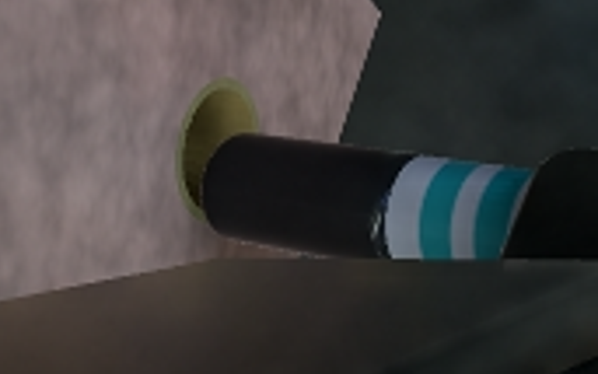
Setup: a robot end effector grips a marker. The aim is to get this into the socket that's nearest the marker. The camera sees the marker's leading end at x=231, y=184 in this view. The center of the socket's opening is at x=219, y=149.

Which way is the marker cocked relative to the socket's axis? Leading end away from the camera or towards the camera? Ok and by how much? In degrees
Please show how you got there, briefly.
If it were straight, the marker would be seen about 57° from end-on
It's seen about 48° from end-on
Its tail end leans 57 - 48 = 9° towards the camera, so its leading end points away from the camera
Answer: 9 degrees away
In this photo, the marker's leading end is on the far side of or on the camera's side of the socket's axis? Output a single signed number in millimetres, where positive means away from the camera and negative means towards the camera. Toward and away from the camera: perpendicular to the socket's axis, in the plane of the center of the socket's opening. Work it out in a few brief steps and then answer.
Leading end at x=231, y=184, socket at x=219, y=149
Gap along the axis ≈ 5.1 mm
Pushed straight in, it lands at x=194, y=179
Its miss has a component of 20.4 px towards the camera
Scale that way ≈ 4.81 px/mm
Offset = 20.4 / 4.81 = 4.2 mm
Answer: -4.2
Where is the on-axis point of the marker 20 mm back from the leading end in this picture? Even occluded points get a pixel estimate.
x=372, y=206
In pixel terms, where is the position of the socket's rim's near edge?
x=183, y=144
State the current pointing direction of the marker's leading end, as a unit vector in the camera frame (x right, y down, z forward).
[-0.83, -0.04, 0.56]
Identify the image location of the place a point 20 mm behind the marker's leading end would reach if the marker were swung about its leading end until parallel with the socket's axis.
x=386, y=208
